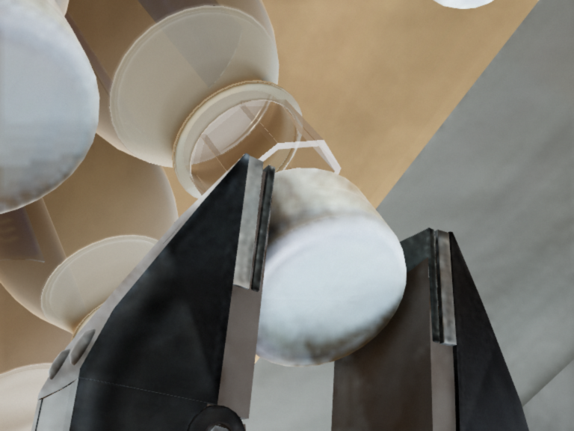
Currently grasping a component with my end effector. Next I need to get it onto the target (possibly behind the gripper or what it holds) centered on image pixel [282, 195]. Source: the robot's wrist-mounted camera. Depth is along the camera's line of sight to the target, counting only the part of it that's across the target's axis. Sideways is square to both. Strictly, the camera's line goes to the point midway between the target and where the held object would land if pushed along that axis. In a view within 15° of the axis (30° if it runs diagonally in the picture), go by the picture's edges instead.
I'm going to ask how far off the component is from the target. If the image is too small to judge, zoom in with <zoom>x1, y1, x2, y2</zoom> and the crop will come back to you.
<zoom>180, 110, 440, 370</zoom>
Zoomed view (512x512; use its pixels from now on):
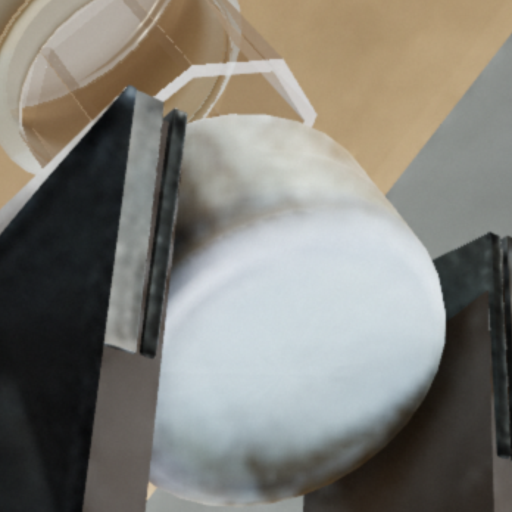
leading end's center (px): [223, 263]
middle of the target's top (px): [201, 167]
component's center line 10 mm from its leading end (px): [254, 320]
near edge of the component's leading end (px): [136, 144]
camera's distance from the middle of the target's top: 11.6 cm
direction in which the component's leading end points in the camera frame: [-0.27, -0.47, 0.84]
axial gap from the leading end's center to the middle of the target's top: 0.0083 m
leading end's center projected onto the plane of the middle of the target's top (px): [182, 209]
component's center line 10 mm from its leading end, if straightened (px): [277, 336]
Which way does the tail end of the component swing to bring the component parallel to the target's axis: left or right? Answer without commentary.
right
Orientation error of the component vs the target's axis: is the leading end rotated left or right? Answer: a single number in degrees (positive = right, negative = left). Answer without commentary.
4
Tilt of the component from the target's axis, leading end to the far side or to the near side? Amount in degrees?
far side, 21 degrees
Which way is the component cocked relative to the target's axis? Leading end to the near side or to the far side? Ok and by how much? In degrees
far side, 21 degrees
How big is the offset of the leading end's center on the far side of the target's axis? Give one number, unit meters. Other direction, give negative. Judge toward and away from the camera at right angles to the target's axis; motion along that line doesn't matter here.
0.0035
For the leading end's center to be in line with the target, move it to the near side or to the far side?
near side
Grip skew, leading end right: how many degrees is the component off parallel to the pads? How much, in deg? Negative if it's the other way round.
0
